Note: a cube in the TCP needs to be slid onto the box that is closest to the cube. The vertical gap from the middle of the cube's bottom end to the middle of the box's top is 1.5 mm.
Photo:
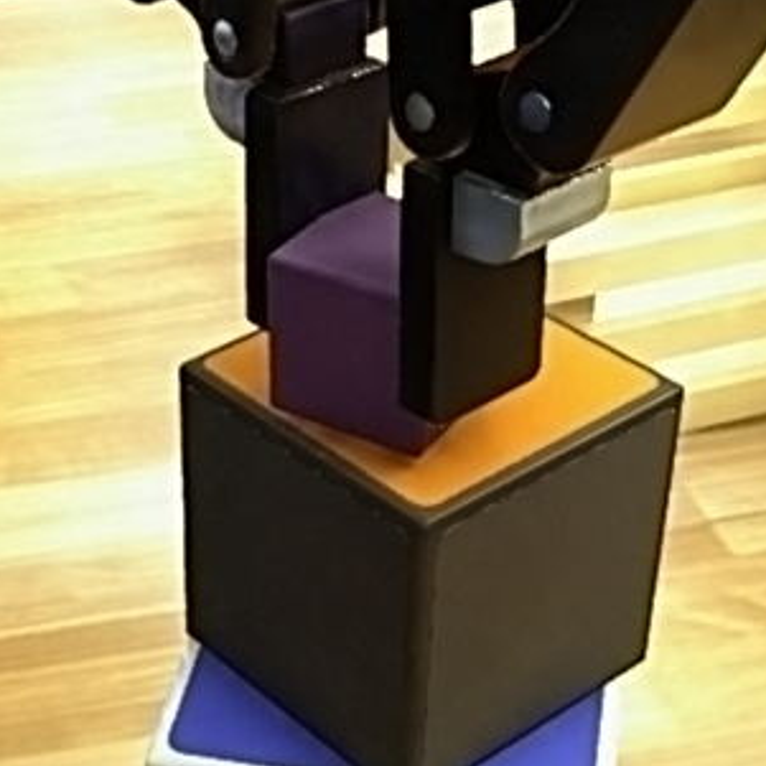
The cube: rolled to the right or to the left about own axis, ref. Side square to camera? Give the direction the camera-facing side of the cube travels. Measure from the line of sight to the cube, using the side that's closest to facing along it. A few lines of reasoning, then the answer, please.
Across its bottom, its midline runs from (313, 369) to (463, 419)
Square to the camera, that would run from (299, 392) to (474, 396)
So it's rolled about 30° to the left
Answer: Left
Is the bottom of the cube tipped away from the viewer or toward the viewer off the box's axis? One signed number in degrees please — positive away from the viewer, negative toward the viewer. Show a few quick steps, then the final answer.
If it were straight, the cube would be seen about 57° from end-on
It's seen about 57° from end-on
Its top leans 57 - 57 = 0°
Answer: 0
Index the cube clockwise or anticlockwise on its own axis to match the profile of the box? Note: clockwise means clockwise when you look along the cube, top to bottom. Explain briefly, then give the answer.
Across its bottom, its midline runs from (313, 369) to (463, 419)
Matched to the box, that would run from (328, 359) to (448, 430)
So it's rolled about 16° anticlockwise
Answer: Clockwise
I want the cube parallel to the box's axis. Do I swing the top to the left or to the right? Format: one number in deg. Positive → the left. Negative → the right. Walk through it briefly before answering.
Bottom at (386, 394)
20 mm back along its center line: (389, 274)
If it were straight, that would be at (391, 274)
The difference has a component of 2.3 px to the left
At about 7.2 px/mm, that's 2.3 / 7.2 = 0.3 mm
Its top leans asin(0.3 / 20) = 1° that way, so its bottom points to the right
Answer: -1
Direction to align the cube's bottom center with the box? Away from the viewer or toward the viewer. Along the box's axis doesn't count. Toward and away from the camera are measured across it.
Away
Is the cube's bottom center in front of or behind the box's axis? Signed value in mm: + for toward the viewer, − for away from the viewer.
8.8
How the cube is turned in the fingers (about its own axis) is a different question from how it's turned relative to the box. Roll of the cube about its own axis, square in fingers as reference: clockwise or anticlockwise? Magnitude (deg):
Anticlockwise, 16°
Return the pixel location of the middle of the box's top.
(428, 371)
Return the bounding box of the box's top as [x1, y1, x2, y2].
[174, 246, 690, 526]
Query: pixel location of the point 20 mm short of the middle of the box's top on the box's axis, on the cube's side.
(434, 254)
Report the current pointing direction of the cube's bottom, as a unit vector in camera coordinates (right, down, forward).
[0.05, 0.83, 0.56]
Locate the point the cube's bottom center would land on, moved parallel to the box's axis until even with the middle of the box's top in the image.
(386, 402)
